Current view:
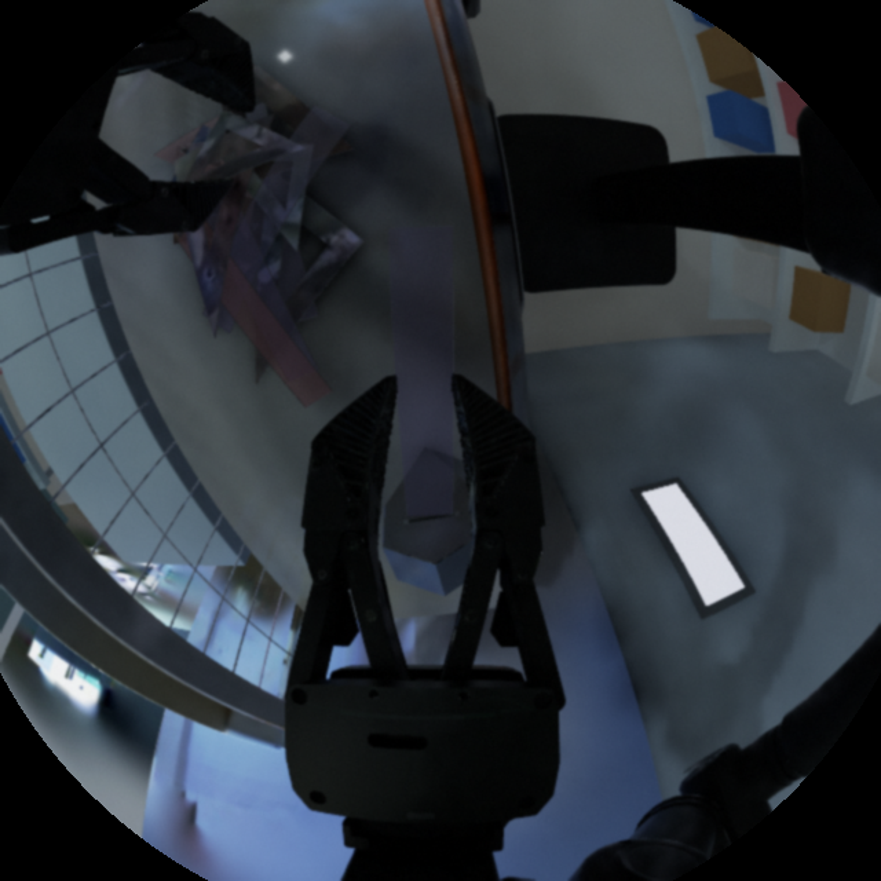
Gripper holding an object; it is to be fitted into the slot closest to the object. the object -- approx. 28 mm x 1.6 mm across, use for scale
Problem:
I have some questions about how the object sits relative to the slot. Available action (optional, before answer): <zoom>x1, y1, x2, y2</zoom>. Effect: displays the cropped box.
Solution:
<zoom>280, 390, 490, 600</zoom>
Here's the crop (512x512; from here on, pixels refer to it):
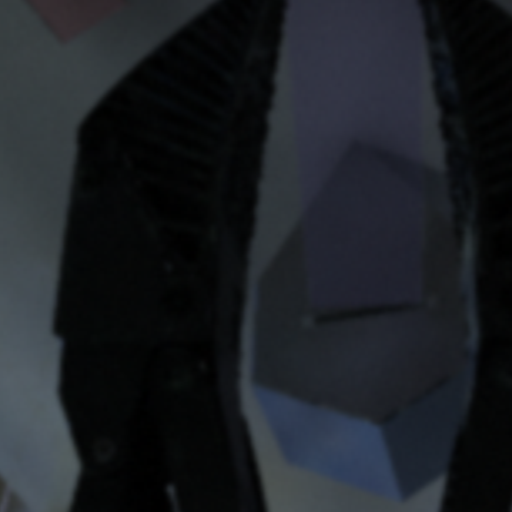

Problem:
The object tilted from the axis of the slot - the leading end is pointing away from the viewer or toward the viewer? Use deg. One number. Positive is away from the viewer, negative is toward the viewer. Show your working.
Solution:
If it were straight, the object would be seen about 44° from end-on
It's seen about 47° from end-on
Its rear end leans 47 - 44 = 3° away from the viewer, so its leading end points toward the viewer
Answer: -3

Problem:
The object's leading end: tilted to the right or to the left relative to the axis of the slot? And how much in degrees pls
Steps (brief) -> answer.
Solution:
Leading end at (366, 306)
50 mm back along its center line: (359, 138)
If it were straight, that would be at (326, 149)
The difference has a component of 35.0 px to the right
At about 4.58 px/mm, that's 35.0 / 4.58 = 7.6 mm
Its rear end leans asin(7.6 / 50) = 9° that way, so its leading end points to the left
Answer: left, 9°

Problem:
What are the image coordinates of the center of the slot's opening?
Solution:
(369, 311)

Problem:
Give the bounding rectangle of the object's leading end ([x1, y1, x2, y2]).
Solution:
[311, 301, 421, 310]

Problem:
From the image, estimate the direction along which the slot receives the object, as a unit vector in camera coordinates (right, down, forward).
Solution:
[0.15, 0.82, 0.56]

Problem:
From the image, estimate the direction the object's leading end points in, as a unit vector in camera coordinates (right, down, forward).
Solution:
[0.01, 0.86, 0.50]

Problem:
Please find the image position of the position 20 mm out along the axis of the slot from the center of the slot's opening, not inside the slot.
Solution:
(355, 256)

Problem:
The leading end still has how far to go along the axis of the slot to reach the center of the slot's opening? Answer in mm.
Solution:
2.6 mm

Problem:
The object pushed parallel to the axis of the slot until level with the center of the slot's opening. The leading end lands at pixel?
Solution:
(367, 313)
